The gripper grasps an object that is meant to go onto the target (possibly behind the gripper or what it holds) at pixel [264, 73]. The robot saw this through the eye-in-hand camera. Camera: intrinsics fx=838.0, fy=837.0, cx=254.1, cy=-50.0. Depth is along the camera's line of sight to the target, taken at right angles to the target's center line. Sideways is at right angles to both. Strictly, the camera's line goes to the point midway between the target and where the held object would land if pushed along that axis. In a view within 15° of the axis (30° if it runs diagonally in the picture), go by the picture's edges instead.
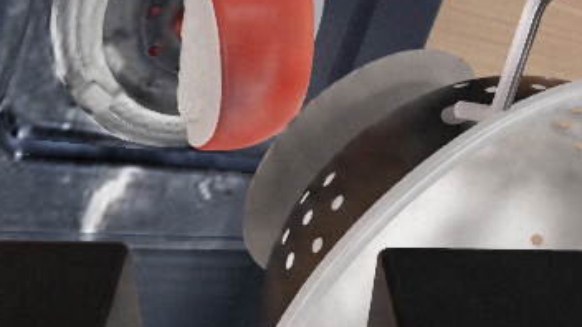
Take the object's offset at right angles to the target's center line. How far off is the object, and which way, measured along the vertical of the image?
0.8 mm toward the bottom
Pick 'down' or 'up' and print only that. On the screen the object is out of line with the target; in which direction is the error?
down
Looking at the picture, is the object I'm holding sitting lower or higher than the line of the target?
lower
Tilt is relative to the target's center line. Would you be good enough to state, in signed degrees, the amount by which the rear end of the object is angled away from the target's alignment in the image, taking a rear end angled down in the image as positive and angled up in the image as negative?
+7°
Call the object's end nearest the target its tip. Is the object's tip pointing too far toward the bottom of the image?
No
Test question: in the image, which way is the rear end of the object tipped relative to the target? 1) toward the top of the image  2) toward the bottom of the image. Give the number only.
2
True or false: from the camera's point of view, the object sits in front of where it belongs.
False
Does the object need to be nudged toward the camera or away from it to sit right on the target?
Toward it
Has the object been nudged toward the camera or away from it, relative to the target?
Away from it
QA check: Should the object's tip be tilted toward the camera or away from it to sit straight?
The tip should be tilted 9° away from the camera.
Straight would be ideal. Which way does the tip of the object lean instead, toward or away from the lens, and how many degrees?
Toward the lens, 9°
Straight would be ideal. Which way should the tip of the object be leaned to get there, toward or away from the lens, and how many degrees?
Away from the lens, 9°
